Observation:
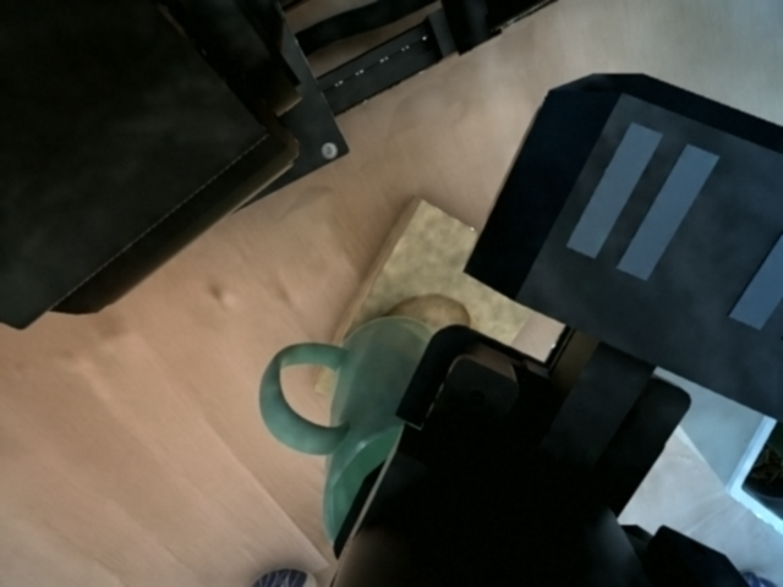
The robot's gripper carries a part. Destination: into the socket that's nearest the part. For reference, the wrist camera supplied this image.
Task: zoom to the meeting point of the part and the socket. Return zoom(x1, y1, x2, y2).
zoom(250, 150, 570, 470)
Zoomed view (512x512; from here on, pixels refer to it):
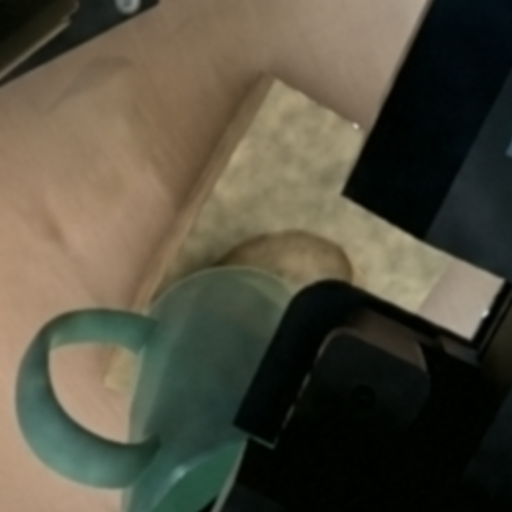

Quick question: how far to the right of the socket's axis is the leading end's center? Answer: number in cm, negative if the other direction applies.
-2.46

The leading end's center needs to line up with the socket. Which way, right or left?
Right

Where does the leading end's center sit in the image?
[226, 345]

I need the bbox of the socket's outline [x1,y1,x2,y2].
[190, 230, 367, 391]

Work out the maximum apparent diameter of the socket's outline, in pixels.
181

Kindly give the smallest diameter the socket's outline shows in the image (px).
156

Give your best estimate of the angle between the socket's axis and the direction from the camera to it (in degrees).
31.2

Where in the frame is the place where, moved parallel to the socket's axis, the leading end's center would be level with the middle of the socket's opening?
[222, 333]

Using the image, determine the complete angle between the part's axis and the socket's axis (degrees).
1.2
